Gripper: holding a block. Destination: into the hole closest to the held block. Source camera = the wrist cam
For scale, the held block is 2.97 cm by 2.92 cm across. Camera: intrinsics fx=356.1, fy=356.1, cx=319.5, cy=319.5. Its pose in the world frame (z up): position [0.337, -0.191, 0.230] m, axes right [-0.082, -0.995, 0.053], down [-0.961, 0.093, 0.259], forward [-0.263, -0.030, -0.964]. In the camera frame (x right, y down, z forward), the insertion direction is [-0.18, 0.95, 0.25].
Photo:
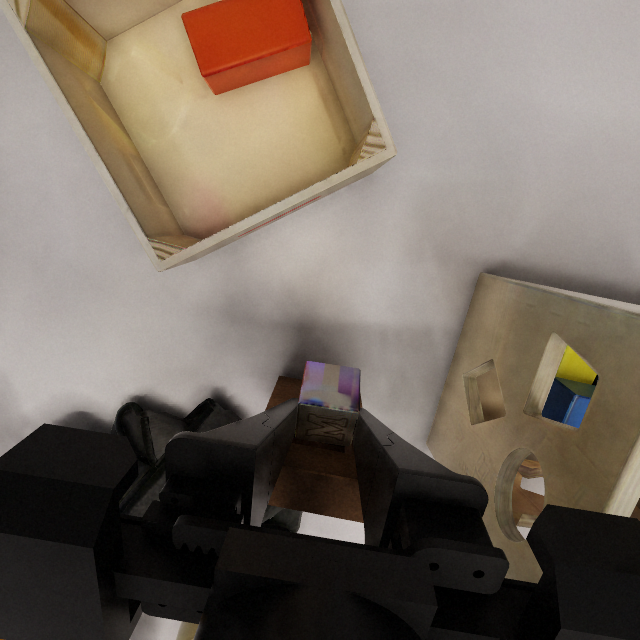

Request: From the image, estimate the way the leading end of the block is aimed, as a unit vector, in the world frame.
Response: [-0.90, 0.15, -0.41]
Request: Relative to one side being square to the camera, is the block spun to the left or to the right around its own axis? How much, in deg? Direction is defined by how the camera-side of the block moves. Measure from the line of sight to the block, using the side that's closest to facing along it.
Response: Right, 4°
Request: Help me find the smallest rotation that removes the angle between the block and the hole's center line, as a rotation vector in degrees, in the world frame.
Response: [6, 24, -5]
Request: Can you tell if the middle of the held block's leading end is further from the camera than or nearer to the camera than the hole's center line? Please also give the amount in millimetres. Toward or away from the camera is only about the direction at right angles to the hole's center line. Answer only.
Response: 0.0 mm
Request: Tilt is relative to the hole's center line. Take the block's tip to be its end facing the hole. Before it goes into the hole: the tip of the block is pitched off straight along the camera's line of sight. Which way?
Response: Away from the lens
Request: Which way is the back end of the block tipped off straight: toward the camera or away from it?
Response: The back end is tipped toward the camera.
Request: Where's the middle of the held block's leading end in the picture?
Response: (325, 420)
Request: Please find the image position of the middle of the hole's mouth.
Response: (322, 431)
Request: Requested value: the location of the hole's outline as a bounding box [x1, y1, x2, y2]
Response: [289, 411, 352, 454]
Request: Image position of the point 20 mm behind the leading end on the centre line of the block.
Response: (329, 397)
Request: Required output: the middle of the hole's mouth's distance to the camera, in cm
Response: 20.9 cm
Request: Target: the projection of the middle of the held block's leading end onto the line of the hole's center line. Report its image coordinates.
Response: (324, 419)
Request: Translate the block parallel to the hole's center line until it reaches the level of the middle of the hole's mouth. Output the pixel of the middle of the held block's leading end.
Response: (322, 431)
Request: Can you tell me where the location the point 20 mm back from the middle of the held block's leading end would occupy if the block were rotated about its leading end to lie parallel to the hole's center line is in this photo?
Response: (331, 387)
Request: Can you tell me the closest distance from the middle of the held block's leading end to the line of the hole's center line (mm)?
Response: 0.2 mm
